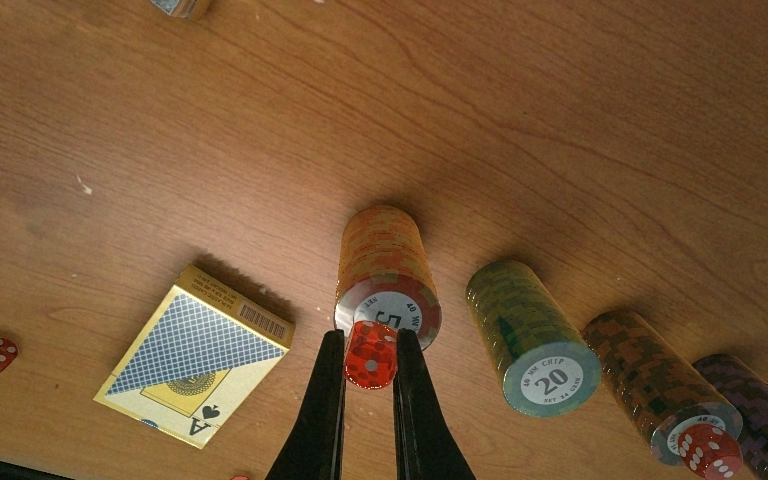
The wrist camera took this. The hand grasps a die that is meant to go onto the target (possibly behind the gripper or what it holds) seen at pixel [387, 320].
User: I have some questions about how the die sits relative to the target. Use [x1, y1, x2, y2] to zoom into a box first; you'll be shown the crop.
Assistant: [230, 170, 470, 410]
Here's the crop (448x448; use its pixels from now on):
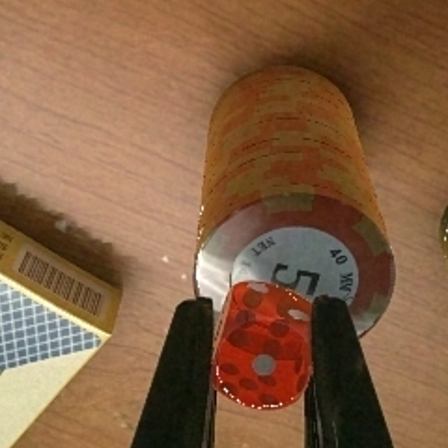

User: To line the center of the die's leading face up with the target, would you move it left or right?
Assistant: Right

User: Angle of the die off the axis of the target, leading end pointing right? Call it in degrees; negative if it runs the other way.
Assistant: -1.0

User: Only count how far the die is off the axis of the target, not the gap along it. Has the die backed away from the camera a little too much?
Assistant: No

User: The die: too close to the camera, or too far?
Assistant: Too close

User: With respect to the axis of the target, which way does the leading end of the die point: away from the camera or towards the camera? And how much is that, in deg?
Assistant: Away, 14.7°

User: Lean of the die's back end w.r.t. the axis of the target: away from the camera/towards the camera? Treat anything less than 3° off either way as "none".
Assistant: Towards
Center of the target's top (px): (294, 281)
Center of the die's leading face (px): (262, 323)
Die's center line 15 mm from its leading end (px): (263, 362)
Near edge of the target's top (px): (291, 192)
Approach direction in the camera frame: [-0.04, -0.42, 0.91]
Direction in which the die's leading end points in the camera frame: [-0.05, -0.18, 0.98]
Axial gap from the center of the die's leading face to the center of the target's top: 13.9 mm
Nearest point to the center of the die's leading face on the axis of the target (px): (298, 327)
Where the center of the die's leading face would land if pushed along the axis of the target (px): (261, 278)
